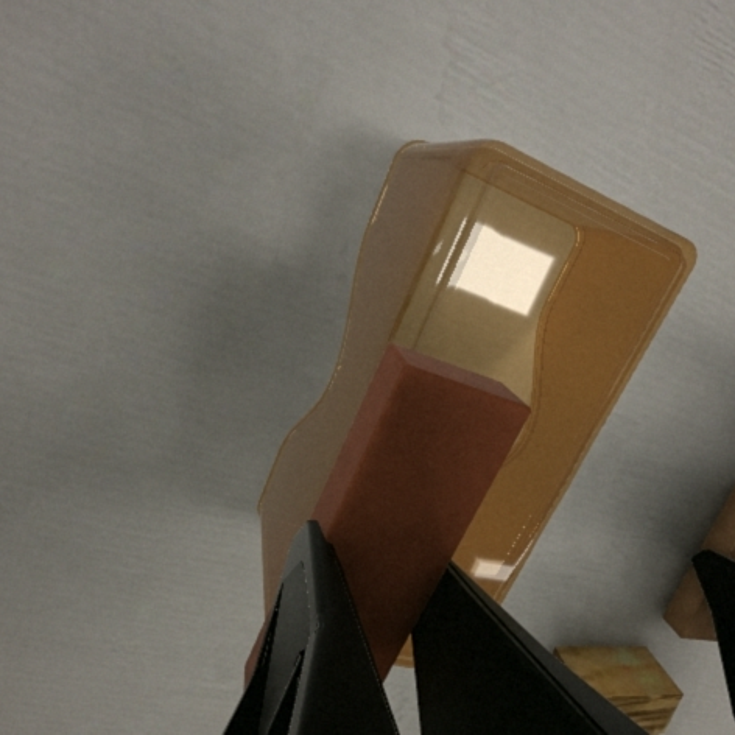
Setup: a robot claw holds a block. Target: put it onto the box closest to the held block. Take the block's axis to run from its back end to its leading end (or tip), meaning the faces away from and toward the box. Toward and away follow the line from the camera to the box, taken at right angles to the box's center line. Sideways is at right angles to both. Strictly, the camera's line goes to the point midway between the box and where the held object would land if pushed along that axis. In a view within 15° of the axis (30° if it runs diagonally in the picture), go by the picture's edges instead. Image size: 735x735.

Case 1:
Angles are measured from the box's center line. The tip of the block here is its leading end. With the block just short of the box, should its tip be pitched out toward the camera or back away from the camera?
Back away from the camera

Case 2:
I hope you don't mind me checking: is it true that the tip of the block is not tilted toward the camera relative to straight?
No

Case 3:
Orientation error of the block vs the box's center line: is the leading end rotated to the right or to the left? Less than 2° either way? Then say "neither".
neither

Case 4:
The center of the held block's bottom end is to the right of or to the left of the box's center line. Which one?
left

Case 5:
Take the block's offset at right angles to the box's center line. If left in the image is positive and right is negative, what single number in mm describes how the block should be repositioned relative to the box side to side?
-31.8 mm
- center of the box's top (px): (475, 466)
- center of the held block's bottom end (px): (366, 530)
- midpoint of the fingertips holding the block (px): (379, 533)
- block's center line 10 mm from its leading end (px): (374, 561)
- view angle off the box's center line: 38°
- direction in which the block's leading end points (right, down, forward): [-0.22, -0.35, 0.91]
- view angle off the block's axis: 41°
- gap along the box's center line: 14.0 mm
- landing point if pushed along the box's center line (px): (358, 496)
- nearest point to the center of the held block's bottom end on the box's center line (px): (495, 496)
